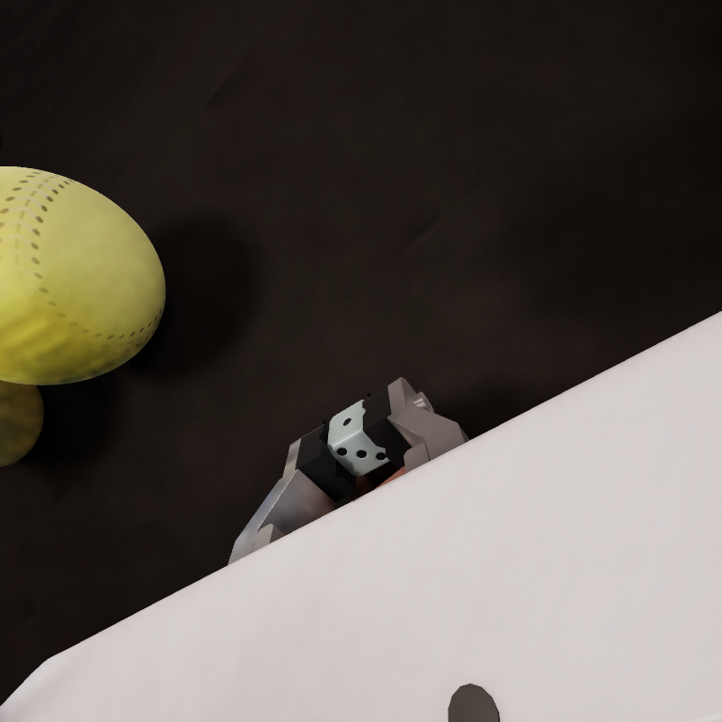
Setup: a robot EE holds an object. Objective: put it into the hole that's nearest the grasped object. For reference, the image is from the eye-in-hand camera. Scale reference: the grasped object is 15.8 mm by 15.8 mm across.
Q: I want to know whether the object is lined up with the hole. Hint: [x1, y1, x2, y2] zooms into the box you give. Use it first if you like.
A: [340, 390, 480, 530]
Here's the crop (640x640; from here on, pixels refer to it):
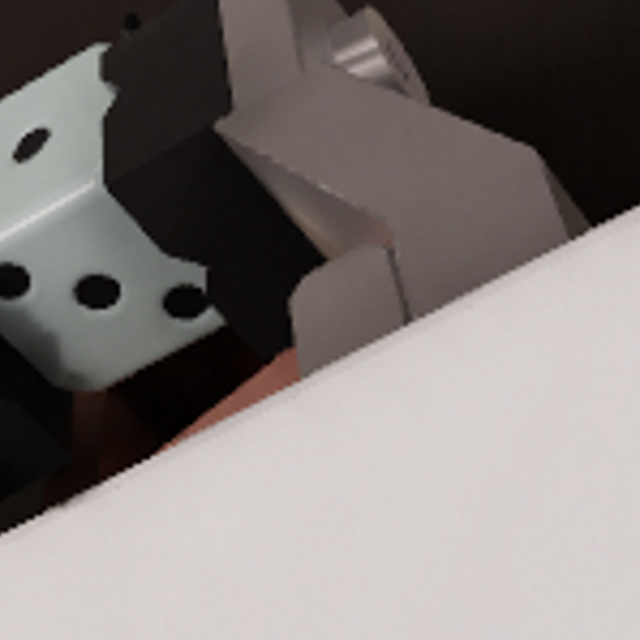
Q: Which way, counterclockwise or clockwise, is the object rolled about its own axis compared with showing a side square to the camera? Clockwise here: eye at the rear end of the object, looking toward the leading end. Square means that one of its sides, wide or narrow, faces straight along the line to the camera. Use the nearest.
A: clockwise
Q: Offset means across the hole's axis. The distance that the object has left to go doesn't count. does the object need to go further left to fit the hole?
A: yes
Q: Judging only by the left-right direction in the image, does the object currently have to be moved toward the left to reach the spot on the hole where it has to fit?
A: Yes
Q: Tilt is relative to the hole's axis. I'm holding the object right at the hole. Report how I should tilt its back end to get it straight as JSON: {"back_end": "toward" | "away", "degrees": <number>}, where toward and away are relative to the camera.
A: {"back_end": "away", "degrees": 17}
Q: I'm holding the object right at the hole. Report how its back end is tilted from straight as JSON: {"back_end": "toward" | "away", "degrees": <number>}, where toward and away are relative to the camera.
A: {"back_end": "toward", "degrees": 17}
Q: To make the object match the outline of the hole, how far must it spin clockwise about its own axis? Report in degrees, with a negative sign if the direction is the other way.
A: -9
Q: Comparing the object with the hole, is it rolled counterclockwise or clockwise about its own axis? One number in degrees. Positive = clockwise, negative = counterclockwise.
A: 9
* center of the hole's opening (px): (188, 367)
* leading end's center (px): (161, 284)
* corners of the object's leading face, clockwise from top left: (73, 258), (244, 163), (264, 314), (71, 415)
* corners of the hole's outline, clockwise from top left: (107, 379), (271, 249), (284, 352), (96, 499)
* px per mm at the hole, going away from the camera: 5.0
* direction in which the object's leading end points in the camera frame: [0.58, 0.71, 0.39]
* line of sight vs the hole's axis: 70 deg
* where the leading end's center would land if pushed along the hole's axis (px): (214, 341)
